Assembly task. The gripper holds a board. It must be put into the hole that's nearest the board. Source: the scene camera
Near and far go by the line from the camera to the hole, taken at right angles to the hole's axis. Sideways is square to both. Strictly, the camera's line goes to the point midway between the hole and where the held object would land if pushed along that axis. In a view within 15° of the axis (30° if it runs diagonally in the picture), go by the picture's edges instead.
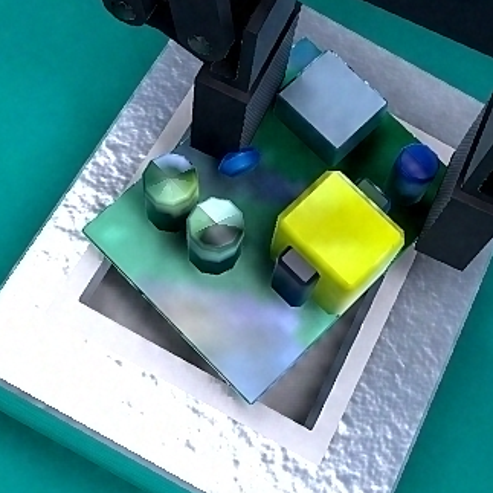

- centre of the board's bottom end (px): (279, 210)
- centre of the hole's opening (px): (271, 226)
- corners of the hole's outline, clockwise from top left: (236, 51), (438, 162), (311, 431), (77, 300)
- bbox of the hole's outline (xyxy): [77, 51, 438, 431]
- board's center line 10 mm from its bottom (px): (285, 187)
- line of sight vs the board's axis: 20°
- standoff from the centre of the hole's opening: 6.8 mm
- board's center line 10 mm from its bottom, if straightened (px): (294, 183)
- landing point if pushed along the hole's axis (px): (270, 226)
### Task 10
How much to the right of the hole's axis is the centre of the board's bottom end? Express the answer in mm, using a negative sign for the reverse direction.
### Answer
-0.2
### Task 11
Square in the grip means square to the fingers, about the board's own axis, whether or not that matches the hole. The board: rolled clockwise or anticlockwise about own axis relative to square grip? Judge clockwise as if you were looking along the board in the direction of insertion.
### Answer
clockwise
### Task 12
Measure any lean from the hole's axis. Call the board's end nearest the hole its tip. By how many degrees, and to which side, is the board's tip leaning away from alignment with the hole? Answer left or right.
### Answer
5 degrees, right
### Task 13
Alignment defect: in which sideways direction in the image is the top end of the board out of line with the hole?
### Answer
Left
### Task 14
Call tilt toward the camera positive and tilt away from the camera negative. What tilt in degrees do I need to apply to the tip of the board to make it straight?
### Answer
+7°
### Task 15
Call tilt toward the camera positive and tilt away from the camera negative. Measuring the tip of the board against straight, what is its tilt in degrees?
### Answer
-7°
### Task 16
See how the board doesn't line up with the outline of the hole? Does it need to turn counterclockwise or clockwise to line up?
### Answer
counterclockwise
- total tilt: 8°
